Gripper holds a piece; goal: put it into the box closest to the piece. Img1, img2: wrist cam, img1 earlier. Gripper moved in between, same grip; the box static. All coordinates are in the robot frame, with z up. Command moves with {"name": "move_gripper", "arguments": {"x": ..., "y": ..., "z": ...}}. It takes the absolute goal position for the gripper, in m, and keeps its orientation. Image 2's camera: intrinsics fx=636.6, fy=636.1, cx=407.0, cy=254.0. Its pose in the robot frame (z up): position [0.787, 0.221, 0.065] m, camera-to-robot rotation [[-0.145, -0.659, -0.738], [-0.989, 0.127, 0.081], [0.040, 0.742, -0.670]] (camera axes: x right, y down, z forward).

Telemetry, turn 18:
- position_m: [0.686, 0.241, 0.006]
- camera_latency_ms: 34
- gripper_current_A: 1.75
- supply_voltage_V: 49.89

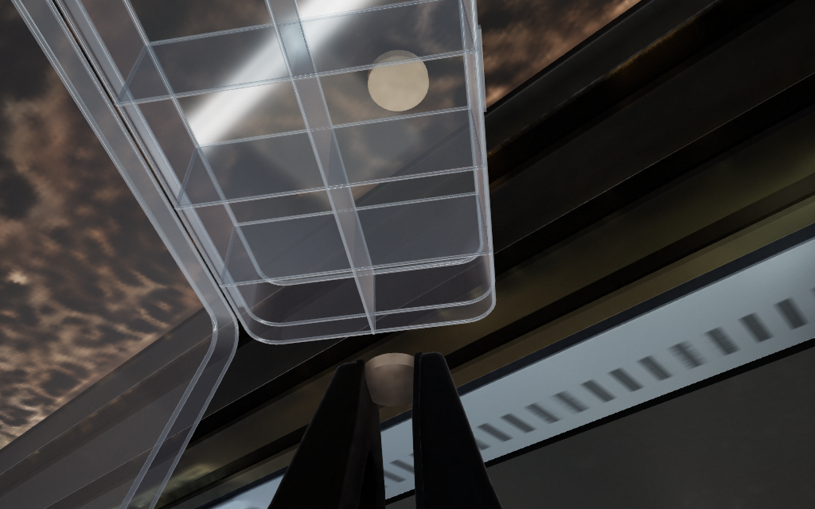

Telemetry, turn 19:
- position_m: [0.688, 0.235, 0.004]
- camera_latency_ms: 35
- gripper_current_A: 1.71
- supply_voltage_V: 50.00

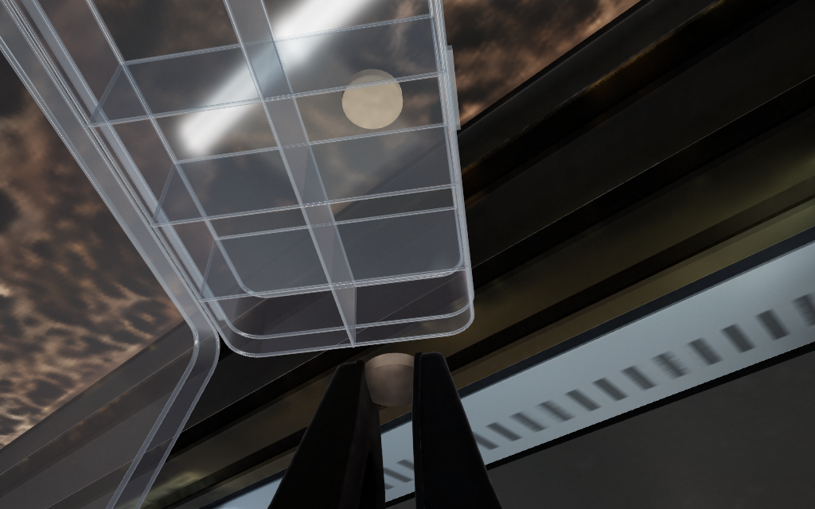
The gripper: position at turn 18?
[0.686, 0.241, 0.006]
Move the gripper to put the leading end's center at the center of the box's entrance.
{"name": "move_gripper", "arguments": {"x": 0.690, "y": 0.235, "z": -0.027}}
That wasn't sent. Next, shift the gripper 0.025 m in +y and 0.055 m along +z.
{"name": "move_gripper", "arguments": {"x": 0.688, "y": 0.260, "z": 0.059}}
